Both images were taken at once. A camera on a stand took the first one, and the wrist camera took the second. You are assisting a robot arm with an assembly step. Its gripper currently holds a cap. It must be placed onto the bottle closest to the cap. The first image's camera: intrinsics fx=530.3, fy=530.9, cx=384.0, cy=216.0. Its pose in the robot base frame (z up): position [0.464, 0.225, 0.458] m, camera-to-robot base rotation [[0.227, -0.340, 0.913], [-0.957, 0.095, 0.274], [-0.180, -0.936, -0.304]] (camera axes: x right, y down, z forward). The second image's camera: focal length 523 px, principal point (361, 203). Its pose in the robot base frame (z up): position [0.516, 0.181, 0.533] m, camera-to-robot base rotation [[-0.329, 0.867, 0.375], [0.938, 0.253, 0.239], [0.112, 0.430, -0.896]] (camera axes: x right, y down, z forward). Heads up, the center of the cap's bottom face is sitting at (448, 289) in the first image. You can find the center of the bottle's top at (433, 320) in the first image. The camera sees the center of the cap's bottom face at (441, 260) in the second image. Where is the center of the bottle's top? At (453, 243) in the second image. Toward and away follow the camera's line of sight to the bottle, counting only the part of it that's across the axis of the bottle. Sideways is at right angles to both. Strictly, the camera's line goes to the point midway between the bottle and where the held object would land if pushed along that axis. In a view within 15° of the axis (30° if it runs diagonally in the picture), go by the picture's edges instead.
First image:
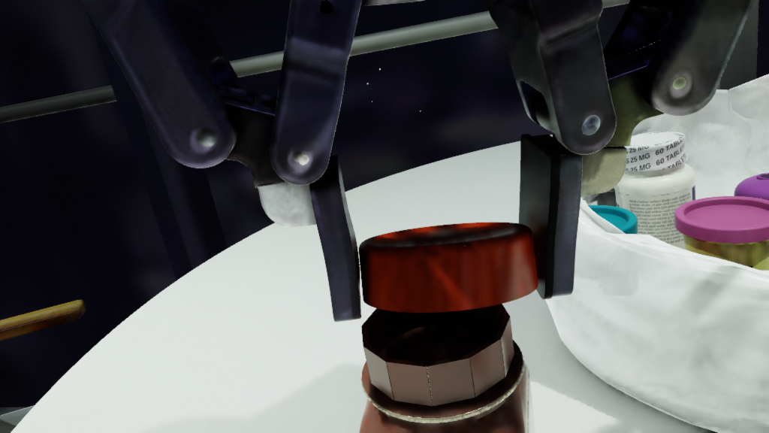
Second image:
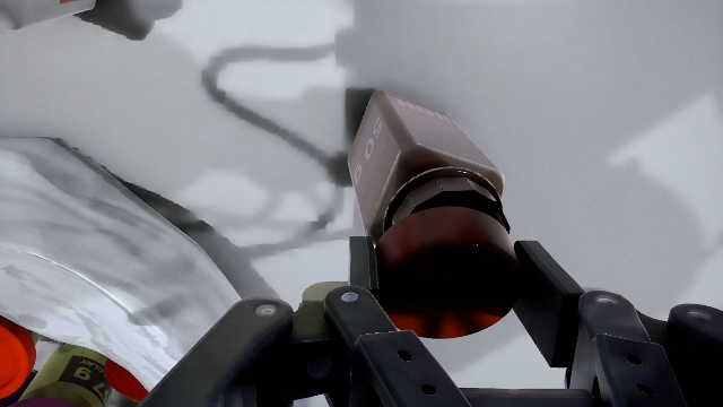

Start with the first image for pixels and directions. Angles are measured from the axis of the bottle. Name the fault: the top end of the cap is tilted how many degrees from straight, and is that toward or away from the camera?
13 degrees away from the camera
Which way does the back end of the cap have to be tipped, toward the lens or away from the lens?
Toward the lens
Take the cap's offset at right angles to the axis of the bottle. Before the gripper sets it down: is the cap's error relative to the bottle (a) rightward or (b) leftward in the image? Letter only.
a
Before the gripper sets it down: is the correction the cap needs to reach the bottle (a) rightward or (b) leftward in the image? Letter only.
b
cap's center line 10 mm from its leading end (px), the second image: (446, 283)
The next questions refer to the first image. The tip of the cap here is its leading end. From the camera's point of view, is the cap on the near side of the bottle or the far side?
The far side.
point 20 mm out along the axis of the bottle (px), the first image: (420, 248)
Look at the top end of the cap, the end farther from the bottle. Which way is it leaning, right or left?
Right
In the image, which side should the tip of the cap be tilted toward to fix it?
Right
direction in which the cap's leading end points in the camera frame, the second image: [-0.01, -0.62, 0.79]
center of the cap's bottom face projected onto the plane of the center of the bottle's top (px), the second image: (436, 249)
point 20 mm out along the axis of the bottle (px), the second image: (472, 277)
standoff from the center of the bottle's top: 6.6 mm
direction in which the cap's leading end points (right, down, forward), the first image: [0.10, 0.99, 0.09]
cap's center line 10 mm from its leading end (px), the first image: (445, 250)
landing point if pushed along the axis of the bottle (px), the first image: (452, 312)
